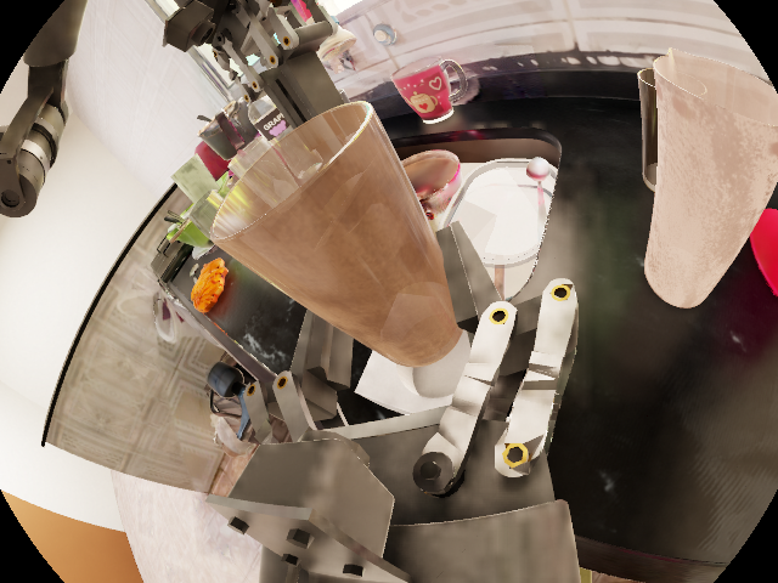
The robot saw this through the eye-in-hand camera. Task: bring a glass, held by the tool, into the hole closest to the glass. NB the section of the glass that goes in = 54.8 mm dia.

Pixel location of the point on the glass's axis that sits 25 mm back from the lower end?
[401, 301]
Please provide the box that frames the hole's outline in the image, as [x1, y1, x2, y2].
[396, 313, 482, 398]
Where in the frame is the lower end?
[421, 324]
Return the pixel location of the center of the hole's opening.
[437, 353]
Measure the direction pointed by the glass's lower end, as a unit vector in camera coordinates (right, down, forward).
[0.46, 0.53, 0.72]
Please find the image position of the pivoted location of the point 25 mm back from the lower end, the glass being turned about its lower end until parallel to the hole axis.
[402, 301]
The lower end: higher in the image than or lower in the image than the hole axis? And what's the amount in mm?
6.2 mm higher
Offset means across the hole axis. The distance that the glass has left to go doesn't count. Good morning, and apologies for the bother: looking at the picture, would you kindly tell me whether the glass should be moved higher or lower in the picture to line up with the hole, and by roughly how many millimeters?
Lower, by 6.2 mm
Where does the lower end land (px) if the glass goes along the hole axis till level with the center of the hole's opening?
[437, 344]
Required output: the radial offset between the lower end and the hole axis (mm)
6.2
